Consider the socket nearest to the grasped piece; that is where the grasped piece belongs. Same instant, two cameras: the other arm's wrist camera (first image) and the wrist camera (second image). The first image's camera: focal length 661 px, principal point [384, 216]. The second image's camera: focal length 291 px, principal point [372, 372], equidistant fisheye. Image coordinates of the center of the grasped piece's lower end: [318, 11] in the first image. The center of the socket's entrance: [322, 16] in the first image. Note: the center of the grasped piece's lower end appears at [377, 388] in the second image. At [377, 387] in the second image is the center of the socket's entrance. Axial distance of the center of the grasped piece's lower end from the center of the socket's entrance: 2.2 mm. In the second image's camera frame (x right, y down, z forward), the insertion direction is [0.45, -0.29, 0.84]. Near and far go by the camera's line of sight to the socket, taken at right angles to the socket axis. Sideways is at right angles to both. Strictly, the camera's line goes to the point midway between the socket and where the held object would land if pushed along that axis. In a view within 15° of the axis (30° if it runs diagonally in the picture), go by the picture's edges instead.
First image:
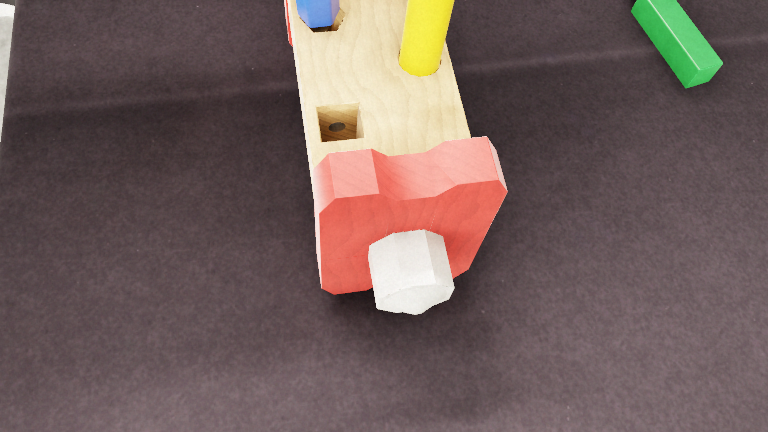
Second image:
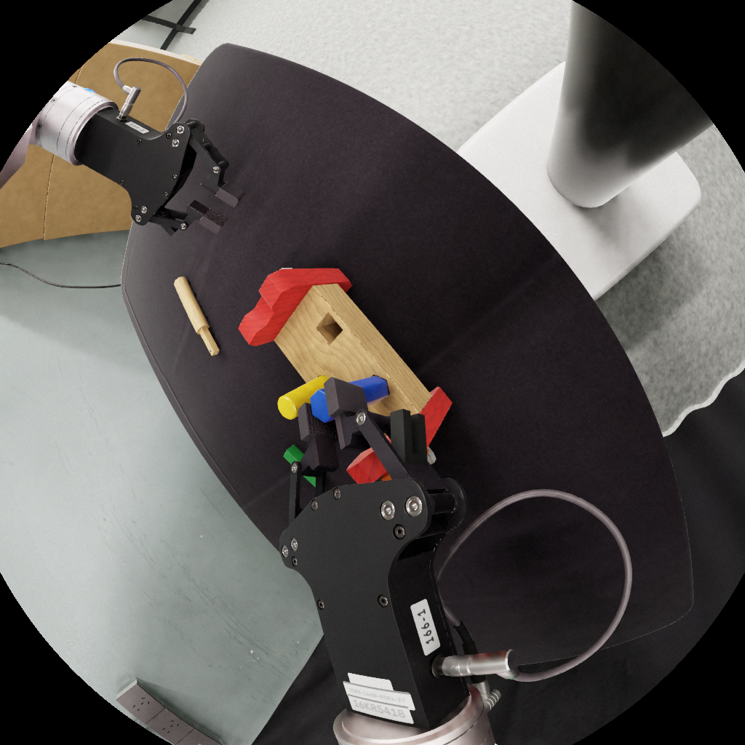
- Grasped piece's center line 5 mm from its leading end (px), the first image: [317, 3]
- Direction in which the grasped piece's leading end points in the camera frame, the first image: [-0.04, 0.26, 0.96]
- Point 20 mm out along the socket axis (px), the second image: [362, 399]
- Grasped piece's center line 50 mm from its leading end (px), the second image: [326, 404]
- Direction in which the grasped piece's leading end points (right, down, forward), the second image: [0.52, -0.11, 0.85]
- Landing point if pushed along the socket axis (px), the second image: [379, 387]
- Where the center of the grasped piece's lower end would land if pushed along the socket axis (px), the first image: [318, 15]
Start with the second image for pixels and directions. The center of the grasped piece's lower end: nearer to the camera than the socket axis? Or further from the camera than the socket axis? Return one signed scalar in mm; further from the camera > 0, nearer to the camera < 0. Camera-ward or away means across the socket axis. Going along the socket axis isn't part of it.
-1.4
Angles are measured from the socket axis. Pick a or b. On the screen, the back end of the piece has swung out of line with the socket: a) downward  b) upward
b
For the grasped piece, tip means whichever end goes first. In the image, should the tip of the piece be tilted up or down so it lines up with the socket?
up
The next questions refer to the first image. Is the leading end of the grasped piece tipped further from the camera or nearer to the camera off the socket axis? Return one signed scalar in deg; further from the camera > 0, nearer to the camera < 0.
11
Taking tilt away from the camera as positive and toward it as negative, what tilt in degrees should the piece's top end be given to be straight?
+11°
